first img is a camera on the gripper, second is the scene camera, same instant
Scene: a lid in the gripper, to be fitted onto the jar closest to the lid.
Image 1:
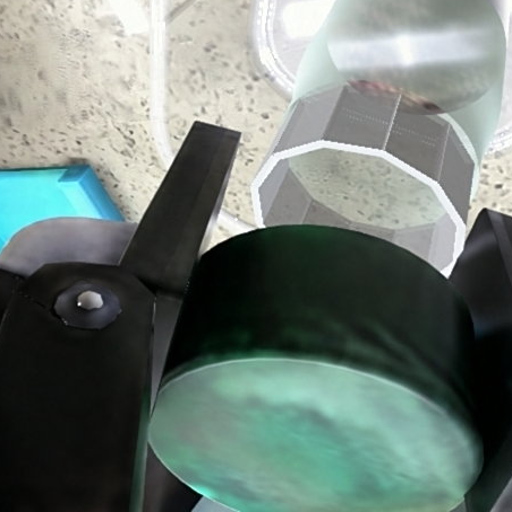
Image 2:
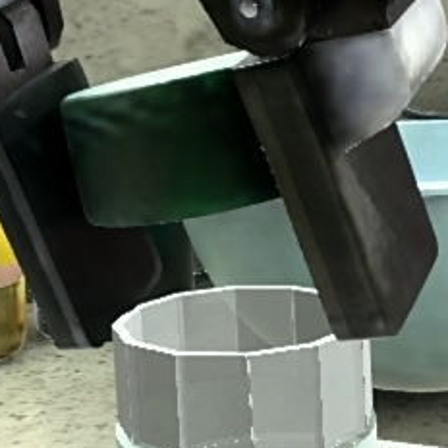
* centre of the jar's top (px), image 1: (353, 225)
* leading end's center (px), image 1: (323, 327)
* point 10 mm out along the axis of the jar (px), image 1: (337, 275)
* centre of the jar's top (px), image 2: (240, 316)
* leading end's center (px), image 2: (230, 185)
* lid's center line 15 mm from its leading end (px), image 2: (206, 82)
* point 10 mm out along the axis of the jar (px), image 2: (236, 247)
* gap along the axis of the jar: 18.8 mm
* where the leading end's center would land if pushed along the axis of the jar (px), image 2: (238, 317)
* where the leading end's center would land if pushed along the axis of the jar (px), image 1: (355, 224)
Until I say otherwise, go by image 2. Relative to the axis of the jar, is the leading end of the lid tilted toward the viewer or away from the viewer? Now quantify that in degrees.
away, 1°
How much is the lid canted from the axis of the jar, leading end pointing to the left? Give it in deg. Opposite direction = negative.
-10
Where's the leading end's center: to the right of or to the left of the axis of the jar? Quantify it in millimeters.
left, 0.3 mm
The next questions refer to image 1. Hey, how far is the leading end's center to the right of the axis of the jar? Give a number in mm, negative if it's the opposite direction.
0.2
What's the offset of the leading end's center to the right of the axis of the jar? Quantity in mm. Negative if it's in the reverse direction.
0.2
